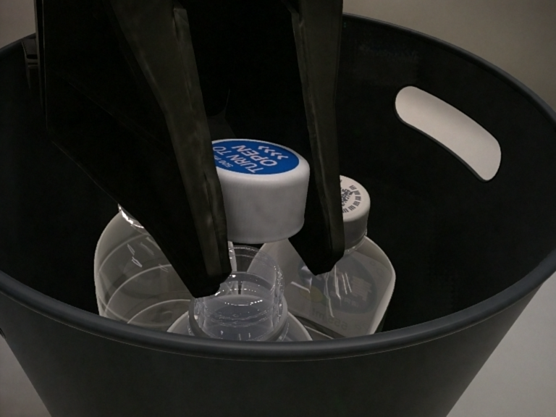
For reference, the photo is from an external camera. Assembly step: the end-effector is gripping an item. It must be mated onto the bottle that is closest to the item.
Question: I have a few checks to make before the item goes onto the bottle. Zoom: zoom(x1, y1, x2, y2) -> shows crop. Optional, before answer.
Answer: zoom(120, 70, 400, 350)
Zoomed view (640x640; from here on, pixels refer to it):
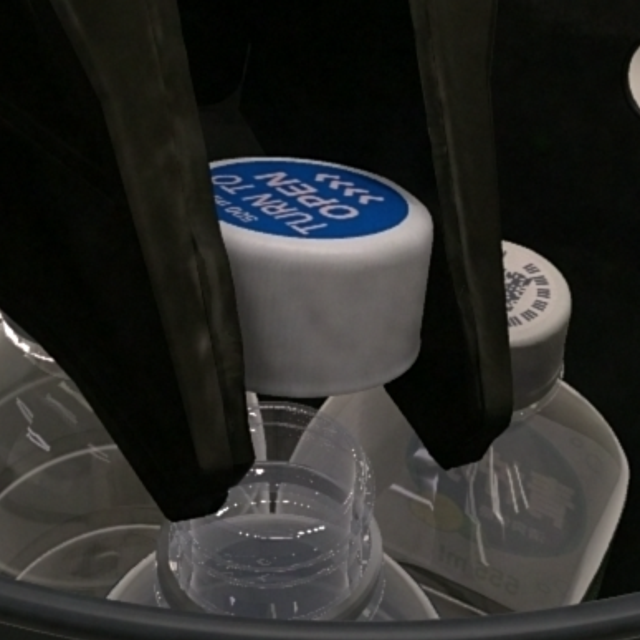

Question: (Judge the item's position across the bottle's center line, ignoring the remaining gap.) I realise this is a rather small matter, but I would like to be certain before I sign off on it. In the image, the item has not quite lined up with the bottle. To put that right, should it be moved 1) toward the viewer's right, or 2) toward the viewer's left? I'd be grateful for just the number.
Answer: 2

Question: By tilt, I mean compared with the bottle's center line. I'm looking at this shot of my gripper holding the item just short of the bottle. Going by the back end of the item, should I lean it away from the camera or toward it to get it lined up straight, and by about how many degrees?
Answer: Toward the camera, 14°

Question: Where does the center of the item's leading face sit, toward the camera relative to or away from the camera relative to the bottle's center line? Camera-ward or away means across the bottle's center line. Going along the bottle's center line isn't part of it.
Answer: toward

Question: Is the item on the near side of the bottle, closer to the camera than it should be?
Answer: Yes

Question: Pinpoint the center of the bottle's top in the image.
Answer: (272, 464)

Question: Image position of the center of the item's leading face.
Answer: (286, 331)

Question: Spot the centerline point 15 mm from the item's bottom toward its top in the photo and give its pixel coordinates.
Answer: (297, 209)

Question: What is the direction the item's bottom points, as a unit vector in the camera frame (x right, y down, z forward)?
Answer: [-0.11, 0.90, 0.43]

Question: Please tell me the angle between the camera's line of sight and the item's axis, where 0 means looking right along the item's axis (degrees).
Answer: 64°

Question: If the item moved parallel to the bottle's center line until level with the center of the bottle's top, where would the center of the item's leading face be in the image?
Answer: (281, 476)
